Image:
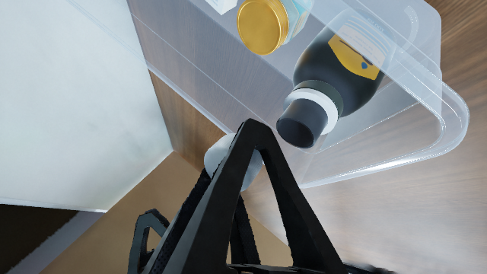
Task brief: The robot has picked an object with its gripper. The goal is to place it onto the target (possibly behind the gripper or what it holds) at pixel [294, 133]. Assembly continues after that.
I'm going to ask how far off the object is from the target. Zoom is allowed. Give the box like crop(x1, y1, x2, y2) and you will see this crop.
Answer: crop(180, 50, 340, 210)
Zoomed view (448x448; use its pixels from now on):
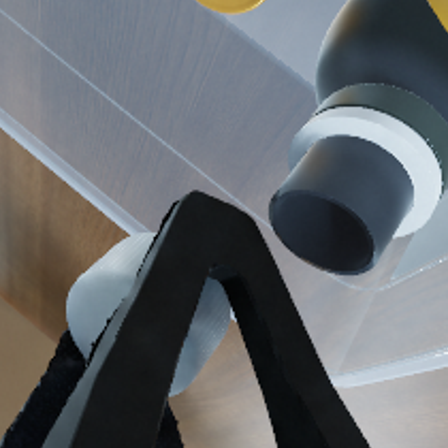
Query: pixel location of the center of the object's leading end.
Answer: [166, 294]
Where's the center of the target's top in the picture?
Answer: [320, 232]
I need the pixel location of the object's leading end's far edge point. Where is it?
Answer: [140, 333]
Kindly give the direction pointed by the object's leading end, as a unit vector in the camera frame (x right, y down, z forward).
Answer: [0.46, -0.46, 0.76]
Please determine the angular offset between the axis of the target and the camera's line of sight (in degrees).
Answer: 53 degrees
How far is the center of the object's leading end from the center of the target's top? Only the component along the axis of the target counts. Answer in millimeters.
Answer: 18.2 mm
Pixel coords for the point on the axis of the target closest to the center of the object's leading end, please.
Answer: [270, 305]
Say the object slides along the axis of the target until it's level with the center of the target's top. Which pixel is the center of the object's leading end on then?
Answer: [213, 237]
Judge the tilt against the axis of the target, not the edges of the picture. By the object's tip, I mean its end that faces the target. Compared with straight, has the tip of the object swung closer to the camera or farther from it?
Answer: farther
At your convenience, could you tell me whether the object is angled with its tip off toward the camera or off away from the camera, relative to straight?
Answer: Away
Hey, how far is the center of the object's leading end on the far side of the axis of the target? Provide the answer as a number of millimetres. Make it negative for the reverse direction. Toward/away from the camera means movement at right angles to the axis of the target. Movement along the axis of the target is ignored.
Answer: +25.4
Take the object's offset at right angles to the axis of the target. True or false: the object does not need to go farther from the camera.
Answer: True
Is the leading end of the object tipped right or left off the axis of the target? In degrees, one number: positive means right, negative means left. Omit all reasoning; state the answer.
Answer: 0
